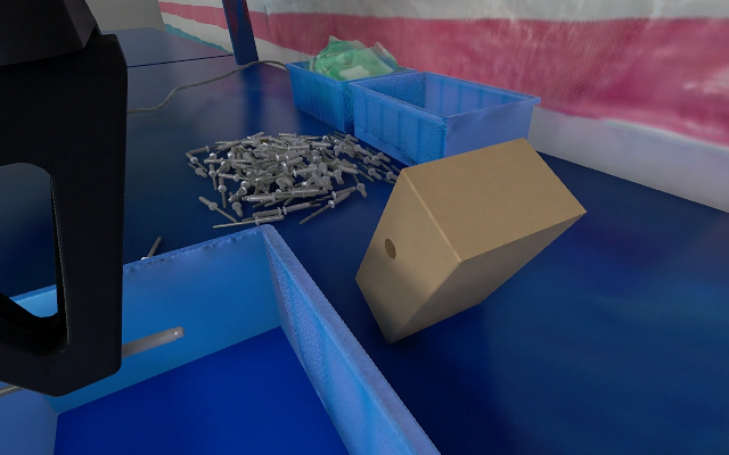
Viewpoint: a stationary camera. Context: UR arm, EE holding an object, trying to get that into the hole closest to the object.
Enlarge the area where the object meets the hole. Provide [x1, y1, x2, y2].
[20, 35, 440, 455]
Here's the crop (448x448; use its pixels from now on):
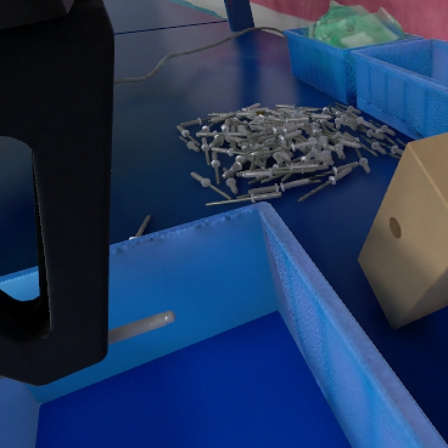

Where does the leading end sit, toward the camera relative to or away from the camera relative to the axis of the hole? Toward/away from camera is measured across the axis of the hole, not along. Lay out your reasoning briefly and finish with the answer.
Leading end at [175, 314], hole at [395, 227]
Gap along the axis ≈ 69.3 mm
Pushed straight in, it lands at [406, 232]
Its miss has a component of 8.7 px toward the camera
Scale that way ≈ 1.36 px/mm
Offset = 8.7 / 1.36 = 6.4 mm
Final answer: toward

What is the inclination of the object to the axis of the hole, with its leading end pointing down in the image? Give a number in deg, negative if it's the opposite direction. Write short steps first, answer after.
Leading end at [175, 314]
10 mm back along its center line: [132, 329]
If it were straight, that would be at [132, 330]
The difference has a component of 0.7 px up in the image
At about 4.11 px/mm, that's 0.7 / 4.11 = 0.2 mm
Its tail end leans asin(0.2 / 10) = 1° that way, so its leading end points down in the image
Final answer: 1
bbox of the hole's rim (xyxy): [389, 216, 401, 238]
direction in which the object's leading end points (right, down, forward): [0.88, -0.26, 0.40]
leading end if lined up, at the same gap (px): [174, 304]
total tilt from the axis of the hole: 1°
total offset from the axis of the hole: 6.9 mm
